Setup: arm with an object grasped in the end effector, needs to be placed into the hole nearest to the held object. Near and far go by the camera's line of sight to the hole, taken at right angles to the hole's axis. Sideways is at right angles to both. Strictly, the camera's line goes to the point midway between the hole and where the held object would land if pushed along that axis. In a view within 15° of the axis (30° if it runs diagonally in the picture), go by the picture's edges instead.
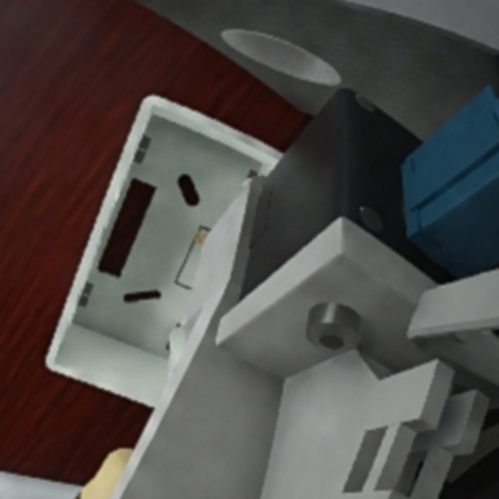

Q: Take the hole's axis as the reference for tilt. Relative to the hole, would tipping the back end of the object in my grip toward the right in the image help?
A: Yes

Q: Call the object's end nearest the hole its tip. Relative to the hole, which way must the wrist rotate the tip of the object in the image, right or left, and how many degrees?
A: Left, 2 degrees

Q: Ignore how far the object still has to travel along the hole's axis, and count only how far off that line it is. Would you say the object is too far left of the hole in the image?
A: No

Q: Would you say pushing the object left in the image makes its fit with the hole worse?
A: No

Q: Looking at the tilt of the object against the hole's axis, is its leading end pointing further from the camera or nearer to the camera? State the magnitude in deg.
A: 13° further

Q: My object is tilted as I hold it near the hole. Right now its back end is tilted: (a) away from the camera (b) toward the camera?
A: b
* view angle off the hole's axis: 75°
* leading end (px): [139, 456]
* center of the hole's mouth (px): [281, 57]
